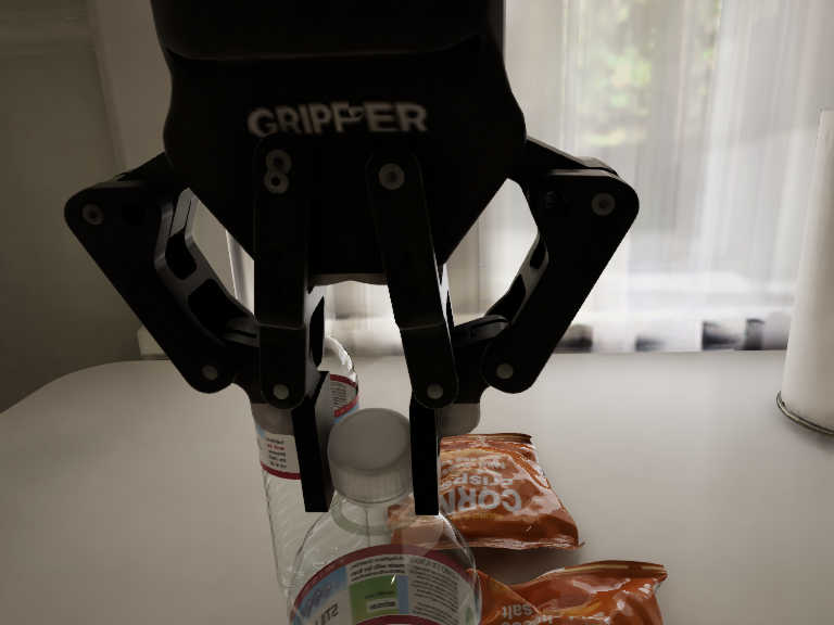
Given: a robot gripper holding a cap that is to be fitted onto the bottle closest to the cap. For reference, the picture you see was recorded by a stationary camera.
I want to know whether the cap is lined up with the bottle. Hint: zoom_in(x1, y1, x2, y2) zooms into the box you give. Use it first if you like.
zoom_in(270, 360, 470, 560)
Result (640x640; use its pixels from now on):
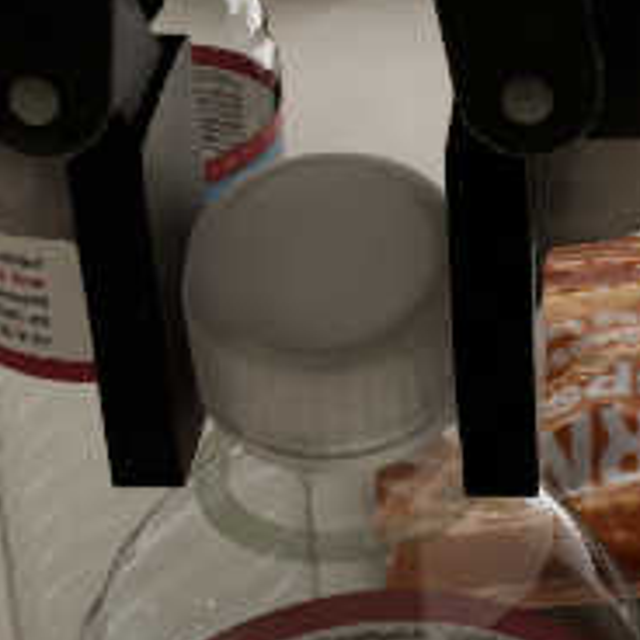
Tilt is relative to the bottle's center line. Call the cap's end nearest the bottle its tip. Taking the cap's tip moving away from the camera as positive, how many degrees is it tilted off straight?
19.3°
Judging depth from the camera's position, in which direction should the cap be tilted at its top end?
Away from the camera's position
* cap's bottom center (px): (339, 350)
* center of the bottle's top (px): (343, 453)
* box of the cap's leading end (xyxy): [195, 240, 483, 474]
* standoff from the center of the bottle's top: 12 mm
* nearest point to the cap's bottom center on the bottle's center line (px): (335, 350)
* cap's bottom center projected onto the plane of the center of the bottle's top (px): (347, 453)
